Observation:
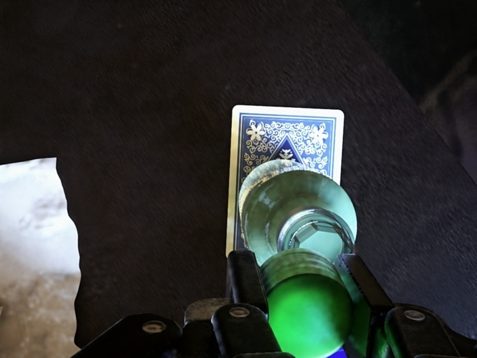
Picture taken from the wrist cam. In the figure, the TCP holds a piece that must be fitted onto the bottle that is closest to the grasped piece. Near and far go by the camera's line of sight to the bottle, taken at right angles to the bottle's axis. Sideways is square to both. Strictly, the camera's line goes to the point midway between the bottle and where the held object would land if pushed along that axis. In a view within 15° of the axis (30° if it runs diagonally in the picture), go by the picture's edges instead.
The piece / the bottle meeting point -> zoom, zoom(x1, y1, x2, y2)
zoom(170, 118, 410, 358)
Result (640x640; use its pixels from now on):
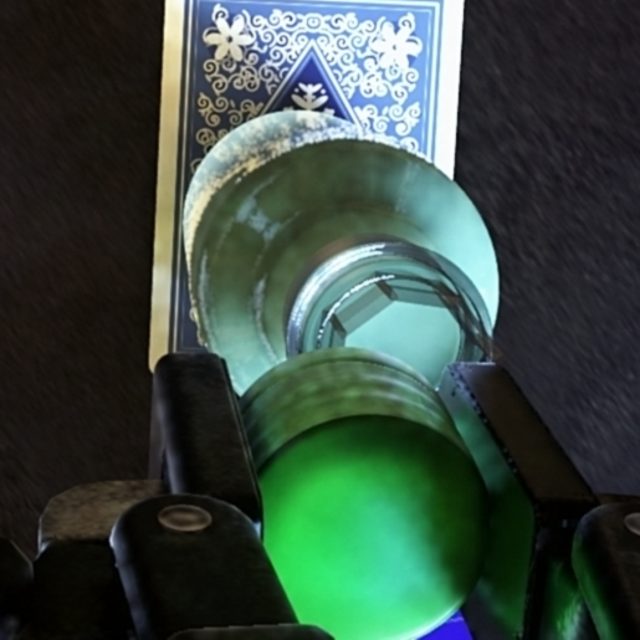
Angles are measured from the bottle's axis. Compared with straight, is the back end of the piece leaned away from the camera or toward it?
Away from the camera
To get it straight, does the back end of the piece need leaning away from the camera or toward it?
Toward the camera
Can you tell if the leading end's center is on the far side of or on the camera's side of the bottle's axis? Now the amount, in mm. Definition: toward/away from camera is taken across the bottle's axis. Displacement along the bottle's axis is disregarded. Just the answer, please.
Far side, 1.3 mm
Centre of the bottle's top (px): (413, 377)
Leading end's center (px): (337, 457)
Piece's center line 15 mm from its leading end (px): (360, 524)
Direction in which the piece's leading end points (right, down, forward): [-0.05, -0.25, 0.97]
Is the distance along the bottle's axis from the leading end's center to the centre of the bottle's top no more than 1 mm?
No
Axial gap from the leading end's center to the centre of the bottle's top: 8.3 mm
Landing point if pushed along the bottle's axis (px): (328, 438)
